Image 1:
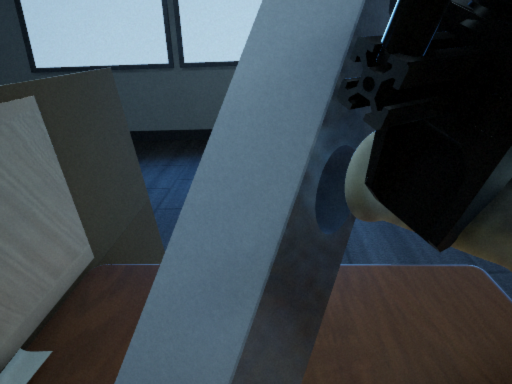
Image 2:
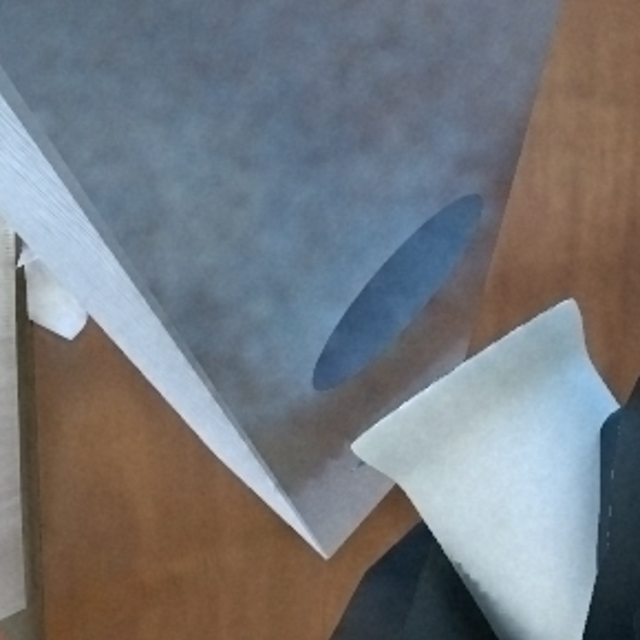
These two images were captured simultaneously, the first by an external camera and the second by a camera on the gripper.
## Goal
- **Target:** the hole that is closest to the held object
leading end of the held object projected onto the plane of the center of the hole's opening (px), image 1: (340, 168)
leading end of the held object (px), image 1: (377, 175)
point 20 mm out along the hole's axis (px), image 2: (525, 399)
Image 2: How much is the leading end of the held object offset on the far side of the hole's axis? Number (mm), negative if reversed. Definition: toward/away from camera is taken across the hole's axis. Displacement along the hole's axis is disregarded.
-7.3
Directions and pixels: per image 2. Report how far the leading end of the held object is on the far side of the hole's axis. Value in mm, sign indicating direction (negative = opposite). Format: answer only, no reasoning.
-7.3
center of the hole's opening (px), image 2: (401, 294)
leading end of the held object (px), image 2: (462, 371)
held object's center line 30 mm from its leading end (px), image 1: (473, 202)
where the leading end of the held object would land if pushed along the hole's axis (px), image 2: (377, 299)
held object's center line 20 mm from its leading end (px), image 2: (563, 524)
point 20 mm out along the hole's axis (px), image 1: (396, 203)
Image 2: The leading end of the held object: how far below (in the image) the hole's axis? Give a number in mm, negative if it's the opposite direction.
+2.3
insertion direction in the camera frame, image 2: [-0.76, -0.62, 0.20]
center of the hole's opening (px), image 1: (338, 190)
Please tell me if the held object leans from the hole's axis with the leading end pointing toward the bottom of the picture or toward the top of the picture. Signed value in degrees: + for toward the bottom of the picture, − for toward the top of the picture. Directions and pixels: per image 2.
-16
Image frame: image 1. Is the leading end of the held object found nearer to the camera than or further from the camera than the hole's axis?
nearer
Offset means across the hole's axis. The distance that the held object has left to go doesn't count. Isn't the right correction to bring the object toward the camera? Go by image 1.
No
